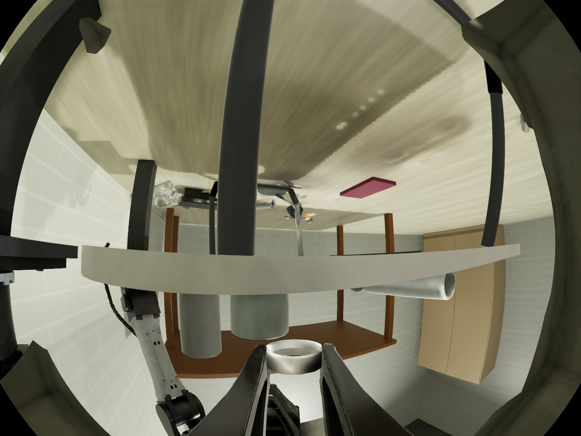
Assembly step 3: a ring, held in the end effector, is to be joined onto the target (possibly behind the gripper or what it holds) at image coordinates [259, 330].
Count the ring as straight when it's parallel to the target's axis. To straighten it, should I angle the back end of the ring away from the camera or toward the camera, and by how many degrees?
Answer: Away from the camera, 3 degrees
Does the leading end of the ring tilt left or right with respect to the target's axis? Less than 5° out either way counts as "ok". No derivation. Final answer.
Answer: ok
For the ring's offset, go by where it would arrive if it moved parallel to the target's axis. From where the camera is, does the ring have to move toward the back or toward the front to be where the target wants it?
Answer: back
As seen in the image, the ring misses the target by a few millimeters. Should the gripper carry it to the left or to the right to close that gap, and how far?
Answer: To the left, 15 mm
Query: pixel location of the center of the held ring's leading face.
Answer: (294, 347)
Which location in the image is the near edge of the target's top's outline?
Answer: (257, 340)
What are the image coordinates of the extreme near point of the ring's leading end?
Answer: (296, 357)
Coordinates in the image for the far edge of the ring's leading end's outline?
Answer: (292, 339)
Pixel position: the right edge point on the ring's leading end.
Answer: (323, 345)
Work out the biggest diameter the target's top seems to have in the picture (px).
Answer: 58
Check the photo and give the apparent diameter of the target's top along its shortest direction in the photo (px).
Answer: 18
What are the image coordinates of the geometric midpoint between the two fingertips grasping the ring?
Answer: (294, 353)
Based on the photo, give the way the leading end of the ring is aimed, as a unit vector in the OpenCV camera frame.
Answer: [-0.01, -0.97, 0.23]
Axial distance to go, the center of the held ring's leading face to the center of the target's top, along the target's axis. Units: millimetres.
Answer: 7 mm
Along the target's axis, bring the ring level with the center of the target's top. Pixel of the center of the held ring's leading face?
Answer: (294, 333)
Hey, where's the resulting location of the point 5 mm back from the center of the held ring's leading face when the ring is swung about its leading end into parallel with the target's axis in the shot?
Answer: (294, 357)
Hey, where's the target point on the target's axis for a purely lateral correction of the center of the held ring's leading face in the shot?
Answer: (260, 344)
